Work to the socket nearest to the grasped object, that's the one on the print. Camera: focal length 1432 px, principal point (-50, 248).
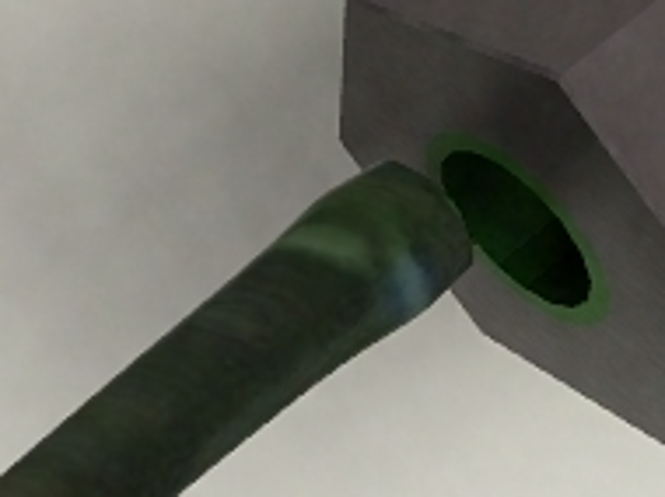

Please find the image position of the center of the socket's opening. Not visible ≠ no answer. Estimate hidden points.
(512, 229)
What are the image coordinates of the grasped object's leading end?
(435, 202)
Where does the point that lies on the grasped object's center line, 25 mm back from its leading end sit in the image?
(264, 340)
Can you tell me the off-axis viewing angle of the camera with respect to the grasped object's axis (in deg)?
69°
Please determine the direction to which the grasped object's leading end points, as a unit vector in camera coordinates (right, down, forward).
[0.79, -0.61, 0.09]
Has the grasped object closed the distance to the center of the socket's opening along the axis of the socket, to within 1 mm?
no
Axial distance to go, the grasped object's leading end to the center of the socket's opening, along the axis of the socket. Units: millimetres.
3.7 mm
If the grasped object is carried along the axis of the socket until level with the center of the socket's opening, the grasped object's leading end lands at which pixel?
(460, 182)
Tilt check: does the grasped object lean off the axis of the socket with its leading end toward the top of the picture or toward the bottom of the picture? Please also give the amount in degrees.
up, 1°
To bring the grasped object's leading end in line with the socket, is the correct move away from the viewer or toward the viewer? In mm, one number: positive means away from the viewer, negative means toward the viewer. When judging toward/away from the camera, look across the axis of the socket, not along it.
-2.3
